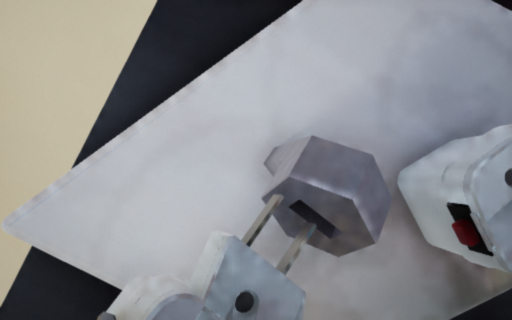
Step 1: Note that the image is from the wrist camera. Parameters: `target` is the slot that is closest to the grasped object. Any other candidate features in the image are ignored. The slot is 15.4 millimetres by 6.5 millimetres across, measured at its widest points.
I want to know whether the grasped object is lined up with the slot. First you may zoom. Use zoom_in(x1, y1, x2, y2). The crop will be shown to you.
zoom_in(160, 70, 410, 320)
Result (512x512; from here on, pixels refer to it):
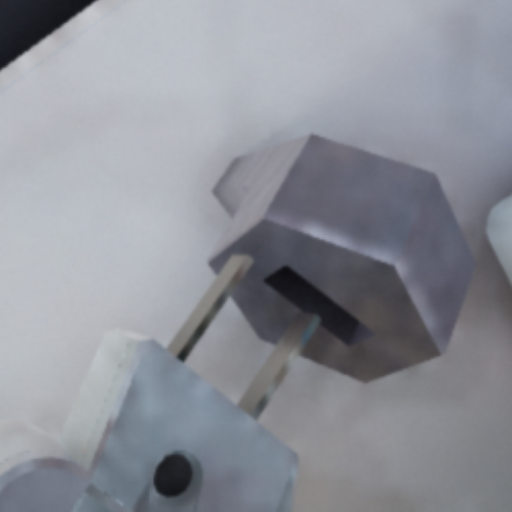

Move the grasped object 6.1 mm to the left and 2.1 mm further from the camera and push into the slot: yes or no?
No. That move goes the wrong way. Swing the grasped object's rear end 6 degrees to the right and 17 degrees nearer to the camera, pivoting on its leading end. Twist it 10 degrees anticlockwise, as seen from its rear end. Move the grasped object 6.1 mm to the right and 2.1 mm further from the camera. Then slide it straight in.

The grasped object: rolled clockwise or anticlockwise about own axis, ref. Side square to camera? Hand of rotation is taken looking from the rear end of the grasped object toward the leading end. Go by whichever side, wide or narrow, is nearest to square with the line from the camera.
Clockwise

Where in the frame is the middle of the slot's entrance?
[318, 306]

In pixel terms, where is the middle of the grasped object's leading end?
[277, 286]

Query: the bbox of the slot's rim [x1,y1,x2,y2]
[262, 264, 376, 346]

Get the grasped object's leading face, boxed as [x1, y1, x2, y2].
[231, 254, 323, 319]

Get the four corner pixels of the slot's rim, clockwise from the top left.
[262, 280], [286, 264], [376, 334], [348, 346]

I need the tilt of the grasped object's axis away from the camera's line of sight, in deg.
75 degrees

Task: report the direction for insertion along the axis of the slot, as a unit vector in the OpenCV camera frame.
[0.46, -0.68, 0.57]

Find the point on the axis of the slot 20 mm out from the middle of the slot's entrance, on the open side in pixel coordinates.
[256, 433]

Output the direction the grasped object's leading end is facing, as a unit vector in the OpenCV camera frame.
[0.57, -0.76, 0.30]

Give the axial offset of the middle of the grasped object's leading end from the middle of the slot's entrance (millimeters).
1.5 mm

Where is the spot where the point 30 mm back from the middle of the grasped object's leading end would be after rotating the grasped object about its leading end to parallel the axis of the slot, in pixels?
[169, 487]

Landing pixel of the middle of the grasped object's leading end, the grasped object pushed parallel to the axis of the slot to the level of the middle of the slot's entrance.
[281, 278]
